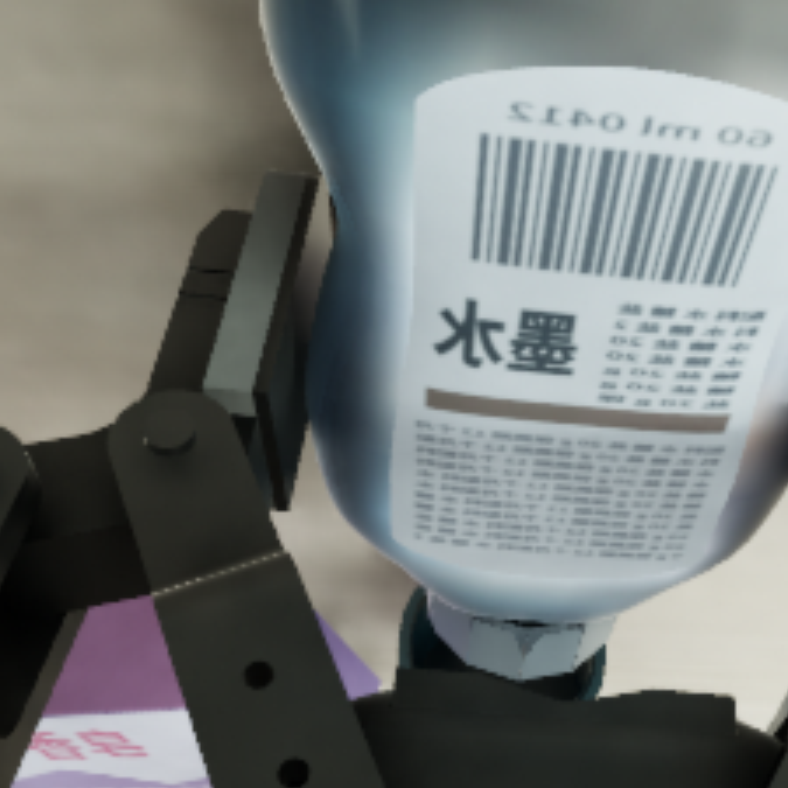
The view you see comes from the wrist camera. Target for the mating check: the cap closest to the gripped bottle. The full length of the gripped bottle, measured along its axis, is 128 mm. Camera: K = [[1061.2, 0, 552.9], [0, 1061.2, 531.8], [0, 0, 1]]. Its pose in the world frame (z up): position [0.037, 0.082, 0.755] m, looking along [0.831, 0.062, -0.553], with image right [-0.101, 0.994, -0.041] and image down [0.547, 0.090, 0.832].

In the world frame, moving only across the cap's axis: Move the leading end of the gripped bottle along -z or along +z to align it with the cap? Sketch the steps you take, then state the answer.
Move right ≈ -2.2 mm, along [0.00, 1.00, 0.06]
Move to the far side ≈ -1.4 mm, along [0.01, 0.06, -1.00]
z: -2.2 × 0.06 + -1.4 × -1.0 = 1.3 mm
Answer: +z
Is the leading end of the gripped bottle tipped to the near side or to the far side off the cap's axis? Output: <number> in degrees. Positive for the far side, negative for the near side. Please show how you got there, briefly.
If it were straight, the gripped bottle would be seen about 31° from end-on
It's seen about 30° from end-on
Its tail end leans 31 - 30 = 1° to the near side, so its leading end points to the far side
Answer: 1
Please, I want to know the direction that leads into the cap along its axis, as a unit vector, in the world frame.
[1.00, 0.00, 0.01]
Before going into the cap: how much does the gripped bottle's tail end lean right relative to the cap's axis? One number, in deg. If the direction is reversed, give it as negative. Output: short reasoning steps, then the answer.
Leading end at [522, 589]
50 mm back along its center line: [557, 408]
If it were straight, that would be at [550, 402]
The difference has a component of 7.2 px right
At about 7.29 px/mm, that's 7.2 / 7.29 = 1.0 mm
Its tail end leans asin(1.0 / 50) = 1° that way, so its leading end points left
Answer: 1
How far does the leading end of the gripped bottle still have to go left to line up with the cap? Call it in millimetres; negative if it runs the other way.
2.2
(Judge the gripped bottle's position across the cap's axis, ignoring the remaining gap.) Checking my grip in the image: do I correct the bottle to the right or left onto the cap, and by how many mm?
Left, 2.2 mm
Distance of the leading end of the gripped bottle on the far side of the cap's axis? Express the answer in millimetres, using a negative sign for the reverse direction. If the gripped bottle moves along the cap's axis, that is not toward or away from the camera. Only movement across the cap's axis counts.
1.4
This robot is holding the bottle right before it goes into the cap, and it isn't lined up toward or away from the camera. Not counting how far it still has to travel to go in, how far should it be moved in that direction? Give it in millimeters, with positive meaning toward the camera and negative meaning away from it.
+1.4 mm
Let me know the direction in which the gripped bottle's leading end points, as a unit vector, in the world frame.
[1.00, -0.02, -0.01]
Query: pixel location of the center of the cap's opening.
[502, 643]
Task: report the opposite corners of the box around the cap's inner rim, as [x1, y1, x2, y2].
[411, 568, 593, 727]
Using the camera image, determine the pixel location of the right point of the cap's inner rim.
[593, 656]
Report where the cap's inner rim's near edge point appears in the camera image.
[490, 728]
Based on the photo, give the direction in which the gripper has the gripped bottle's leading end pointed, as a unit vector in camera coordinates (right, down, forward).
[-0.12, 0.54, 0.83]
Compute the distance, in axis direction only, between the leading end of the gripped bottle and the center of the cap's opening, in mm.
18.3 mm
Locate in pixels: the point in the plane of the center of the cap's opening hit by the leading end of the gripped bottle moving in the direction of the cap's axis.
[515, 638]
